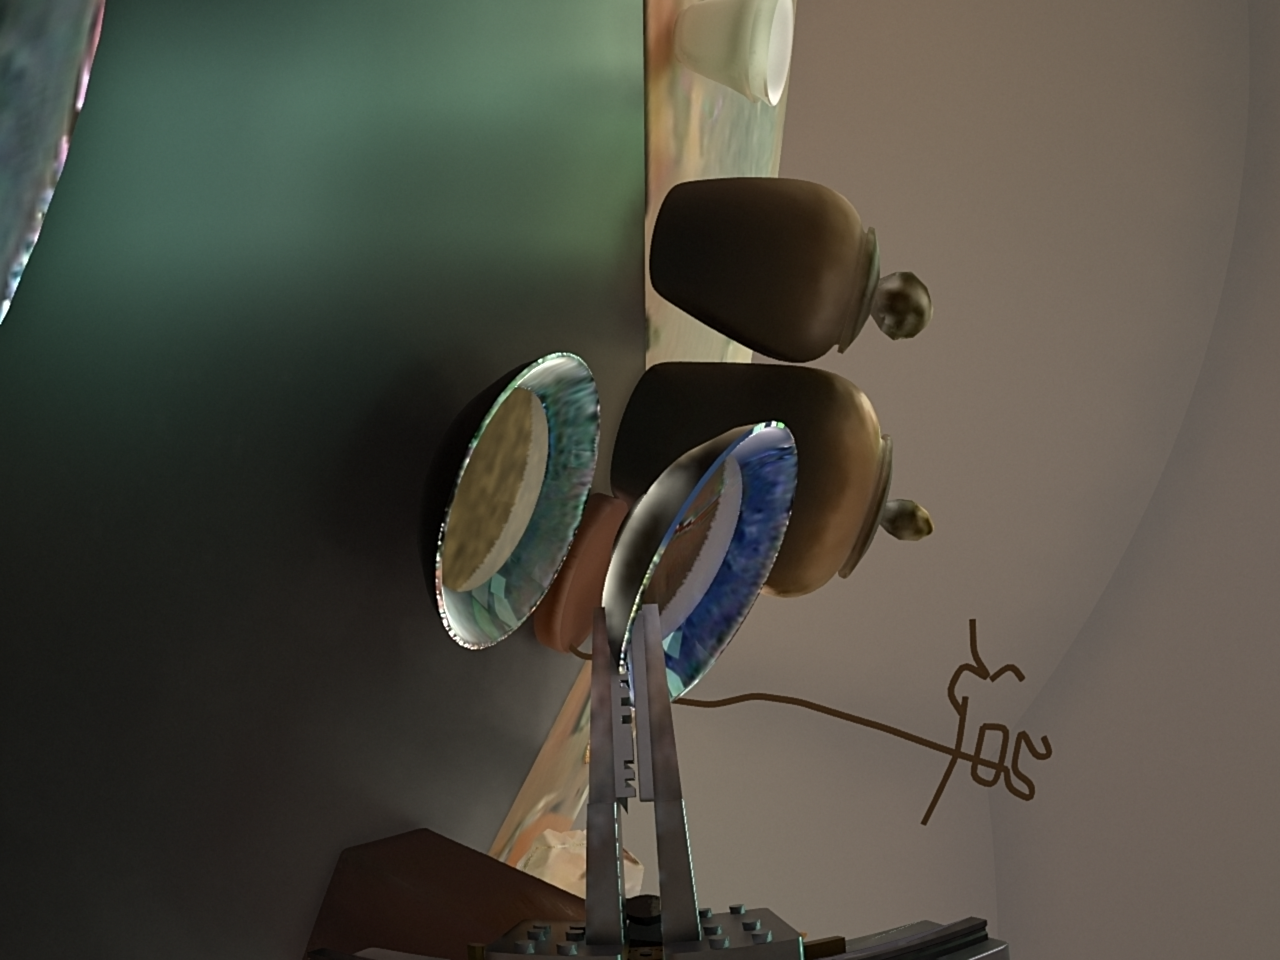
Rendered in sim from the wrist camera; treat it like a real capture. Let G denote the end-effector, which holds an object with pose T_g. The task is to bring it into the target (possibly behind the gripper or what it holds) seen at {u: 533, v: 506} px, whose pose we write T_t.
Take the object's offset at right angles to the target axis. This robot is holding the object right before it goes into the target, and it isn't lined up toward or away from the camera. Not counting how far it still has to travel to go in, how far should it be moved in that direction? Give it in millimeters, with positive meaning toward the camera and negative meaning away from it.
+15.0 mm
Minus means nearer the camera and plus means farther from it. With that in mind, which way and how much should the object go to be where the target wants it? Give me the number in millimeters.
-15.0 mm
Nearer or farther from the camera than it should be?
farther
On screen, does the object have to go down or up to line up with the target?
Down
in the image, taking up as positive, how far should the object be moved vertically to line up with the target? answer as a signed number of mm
-3.2 mm
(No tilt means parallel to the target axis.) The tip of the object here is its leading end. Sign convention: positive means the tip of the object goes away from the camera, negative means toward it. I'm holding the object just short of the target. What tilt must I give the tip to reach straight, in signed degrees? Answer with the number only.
-15.7
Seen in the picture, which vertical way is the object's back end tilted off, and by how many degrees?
Down, 7.3°
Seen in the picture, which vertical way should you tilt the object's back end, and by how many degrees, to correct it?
Up, 7.3°
